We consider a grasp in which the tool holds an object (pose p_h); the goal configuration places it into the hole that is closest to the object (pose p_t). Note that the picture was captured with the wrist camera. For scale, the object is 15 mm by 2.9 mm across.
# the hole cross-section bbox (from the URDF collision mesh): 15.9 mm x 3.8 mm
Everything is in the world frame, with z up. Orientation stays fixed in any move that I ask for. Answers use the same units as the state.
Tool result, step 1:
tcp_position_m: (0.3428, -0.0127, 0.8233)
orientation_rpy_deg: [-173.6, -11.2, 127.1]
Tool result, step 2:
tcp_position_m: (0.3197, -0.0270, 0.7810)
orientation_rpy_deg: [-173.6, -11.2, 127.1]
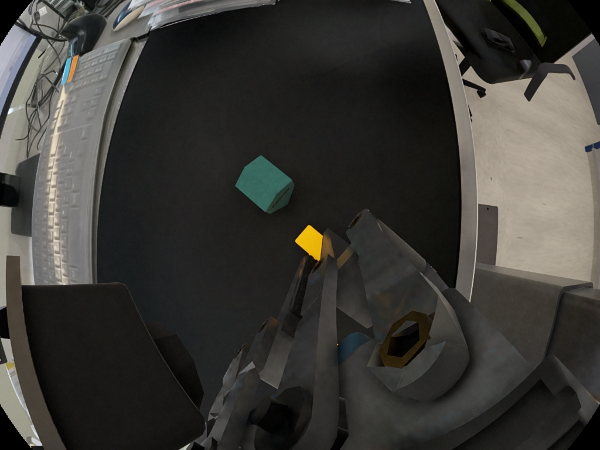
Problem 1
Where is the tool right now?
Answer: (0.3197, -0.0270, 0.7810)

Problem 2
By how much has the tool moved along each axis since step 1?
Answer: (-0.0231, -0.0143, -0.0423)
